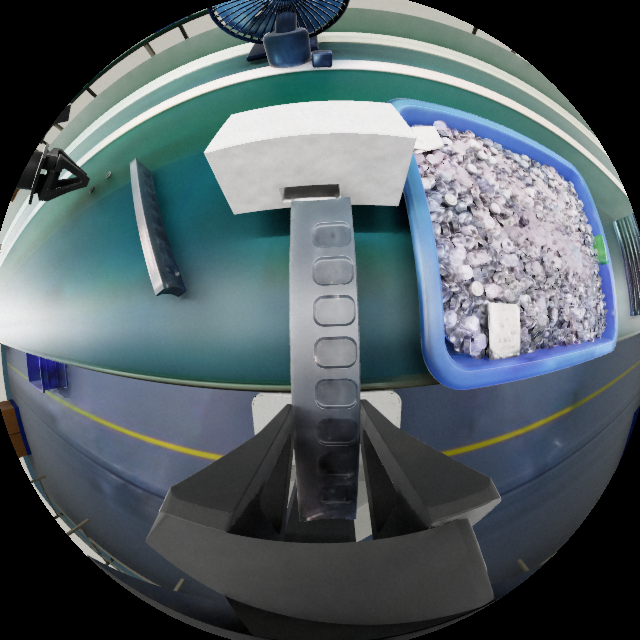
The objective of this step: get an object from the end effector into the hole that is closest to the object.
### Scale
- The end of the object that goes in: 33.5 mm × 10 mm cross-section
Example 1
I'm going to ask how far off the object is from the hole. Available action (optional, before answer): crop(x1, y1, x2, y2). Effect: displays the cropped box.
crop(140, 110, 450, 420)
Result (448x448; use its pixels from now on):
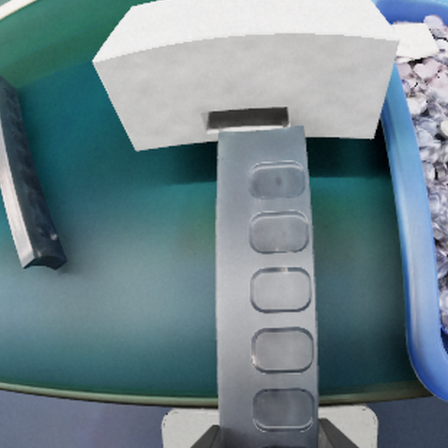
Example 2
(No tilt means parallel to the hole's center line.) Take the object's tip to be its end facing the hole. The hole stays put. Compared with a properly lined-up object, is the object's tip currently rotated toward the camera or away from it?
The tip is rotated 13° toward the camera.
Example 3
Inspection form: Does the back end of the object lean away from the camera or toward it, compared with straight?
The back end leans 13° away from the camera.
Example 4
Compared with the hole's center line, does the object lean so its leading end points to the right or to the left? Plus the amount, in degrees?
left, 1°
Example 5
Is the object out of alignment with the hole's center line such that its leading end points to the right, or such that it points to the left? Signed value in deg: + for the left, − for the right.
1
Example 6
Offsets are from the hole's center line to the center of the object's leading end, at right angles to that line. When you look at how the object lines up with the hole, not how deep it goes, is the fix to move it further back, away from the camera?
No
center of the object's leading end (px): (261, 133)
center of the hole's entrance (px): (246, 120)
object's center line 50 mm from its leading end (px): (265, 252)
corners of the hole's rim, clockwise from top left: (200, 112), (290, 107), (290, 129), (205, 134)
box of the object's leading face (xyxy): [218, 124, 303, 144]
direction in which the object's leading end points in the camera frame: [-0.02, -0.99, 0.10]
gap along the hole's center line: 6.8 mm
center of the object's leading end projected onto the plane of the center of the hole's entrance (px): (261, 123)
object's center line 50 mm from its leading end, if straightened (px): (263, 240)
